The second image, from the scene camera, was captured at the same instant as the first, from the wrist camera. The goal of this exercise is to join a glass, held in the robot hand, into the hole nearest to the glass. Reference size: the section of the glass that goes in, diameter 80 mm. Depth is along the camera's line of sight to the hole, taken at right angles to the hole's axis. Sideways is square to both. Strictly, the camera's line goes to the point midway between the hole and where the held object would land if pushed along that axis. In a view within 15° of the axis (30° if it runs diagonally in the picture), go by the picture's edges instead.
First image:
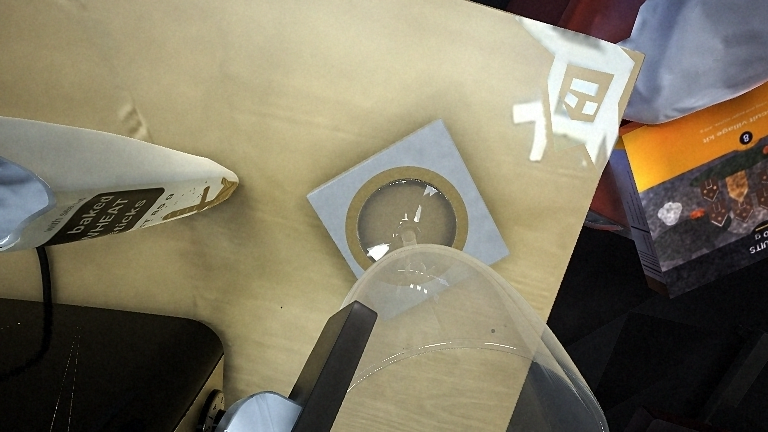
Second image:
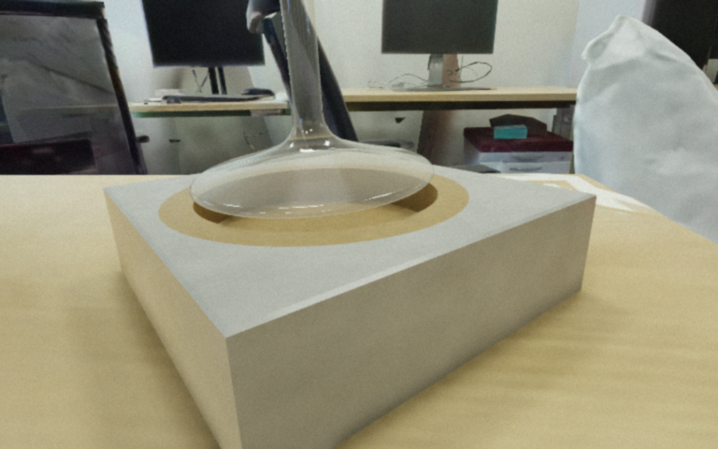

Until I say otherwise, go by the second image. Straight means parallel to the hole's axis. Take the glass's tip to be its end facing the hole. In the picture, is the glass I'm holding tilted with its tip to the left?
No
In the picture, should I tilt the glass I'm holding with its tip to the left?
Yes
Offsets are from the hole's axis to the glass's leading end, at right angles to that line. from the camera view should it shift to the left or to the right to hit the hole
to the right
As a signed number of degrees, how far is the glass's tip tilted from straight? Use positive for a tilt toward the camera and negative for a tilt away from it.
-3°
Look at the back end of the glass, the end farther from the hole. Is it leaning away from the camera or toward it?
Toward it
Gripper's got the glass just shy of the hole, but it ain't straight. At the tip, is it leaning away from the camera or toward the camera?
Away
